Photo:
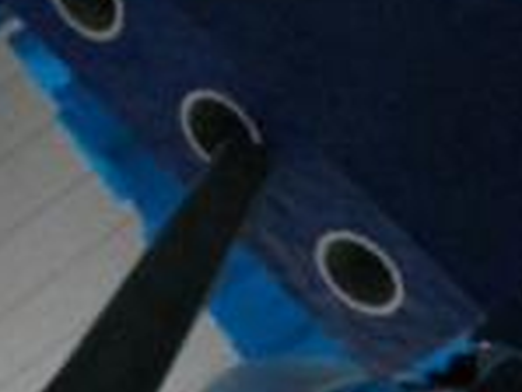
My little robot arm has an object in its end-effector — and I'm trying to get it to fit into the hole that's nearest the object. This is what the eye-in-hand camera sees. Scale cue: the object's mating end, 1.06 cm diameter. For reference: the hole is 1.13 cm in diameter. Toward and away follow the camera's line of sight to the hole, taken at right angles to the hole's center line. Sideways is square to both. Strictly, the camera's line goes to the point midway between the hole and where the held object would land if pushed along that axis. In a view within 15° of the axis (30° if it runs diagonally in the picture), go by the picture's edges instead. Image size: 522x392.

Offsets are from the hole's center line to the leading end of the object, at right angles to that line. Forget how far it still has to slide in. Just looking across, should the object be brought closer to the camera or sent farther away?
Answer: farther away
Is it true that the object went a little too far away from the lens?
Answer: No
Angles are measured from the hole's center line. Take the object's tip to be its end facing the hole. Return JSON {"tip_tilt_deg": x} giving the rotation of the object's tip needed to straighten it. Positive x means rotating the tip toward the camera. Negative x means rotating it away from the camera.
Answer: {"tip_tilt_deg": 9}
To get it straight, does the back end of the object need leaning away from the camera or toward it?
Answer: Away from the camera
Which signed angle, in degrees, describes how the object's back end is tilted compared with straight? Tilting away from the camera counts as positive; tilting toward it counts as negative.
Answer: -9°
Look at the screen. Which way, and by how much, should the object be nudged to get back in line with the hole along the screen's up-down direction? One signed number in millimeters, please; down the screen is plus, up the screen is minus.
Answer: -5 mm
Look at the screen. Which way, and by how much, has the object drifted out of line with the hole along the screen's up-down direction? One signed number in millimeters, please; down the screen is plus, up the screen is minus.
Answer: +5 mm
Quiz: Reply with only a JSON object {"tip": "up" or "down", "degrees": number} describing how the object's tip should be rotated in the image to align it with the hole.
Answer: {"tip": "down", "degrees": 11}
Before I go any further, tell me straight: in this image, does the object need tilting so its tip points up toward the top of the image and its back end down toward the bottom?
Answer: No
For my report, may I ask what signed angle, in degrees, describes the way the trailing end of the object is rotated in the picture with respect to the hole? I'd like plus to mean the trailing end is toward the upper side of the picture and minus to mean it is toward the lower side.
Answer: -11°
